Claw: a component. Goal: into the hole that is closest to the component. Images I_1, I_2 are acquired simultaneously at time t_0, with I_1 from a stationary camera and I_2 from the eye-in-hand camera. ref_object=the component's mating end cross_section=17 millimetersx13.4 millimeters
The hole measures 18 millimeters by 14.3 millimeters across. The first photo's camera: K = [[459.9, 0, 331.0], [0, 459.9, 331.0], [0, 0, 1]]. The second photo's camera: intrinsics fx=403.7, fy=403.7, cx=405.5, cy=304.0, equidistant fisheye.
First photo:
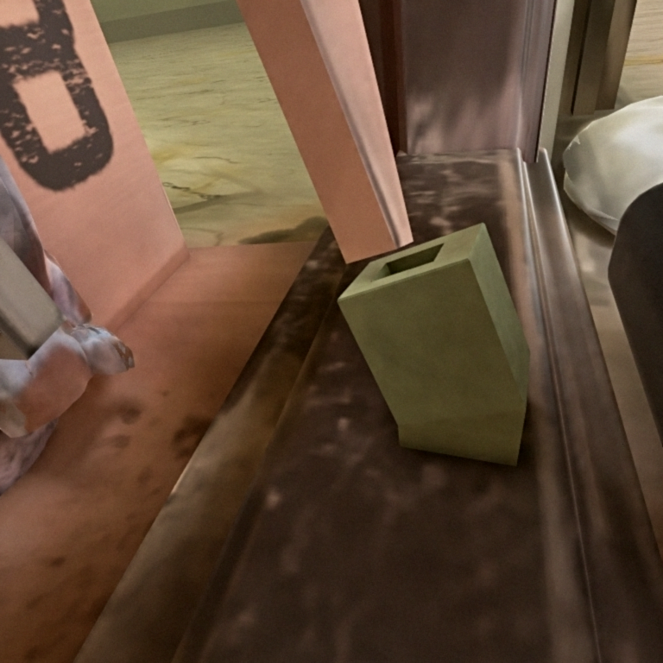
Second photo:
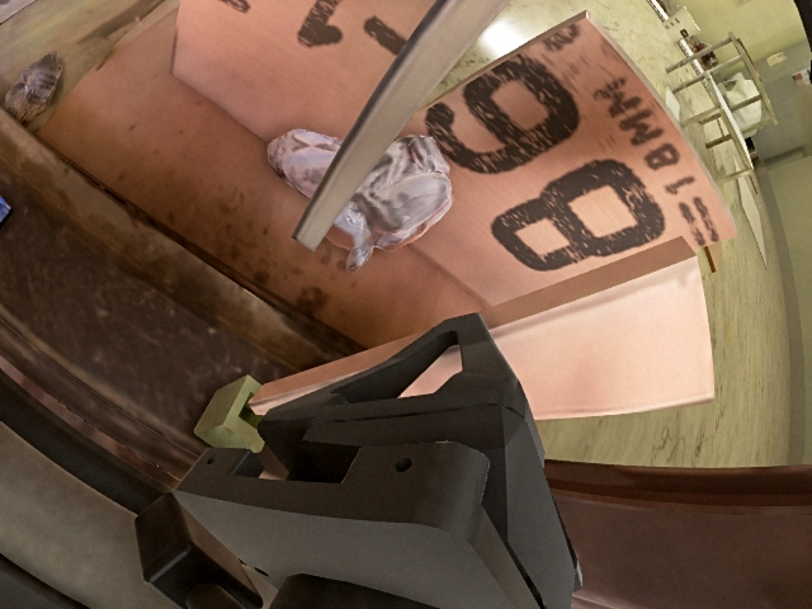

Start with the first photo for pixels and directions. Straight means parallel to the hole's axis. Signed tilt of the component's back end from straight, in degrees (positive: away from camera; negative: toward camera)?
+9°
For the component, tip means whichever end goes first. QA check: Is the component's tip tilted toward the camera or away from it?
The tip is tilted 9° toward the camera.
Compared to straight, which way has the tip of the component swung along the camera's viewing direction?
Toward the camera
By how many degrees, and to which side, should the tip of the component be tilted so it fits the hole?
6° to the right
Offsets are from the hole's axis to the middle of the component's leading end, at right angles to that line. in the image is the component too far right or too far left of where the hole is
too far left
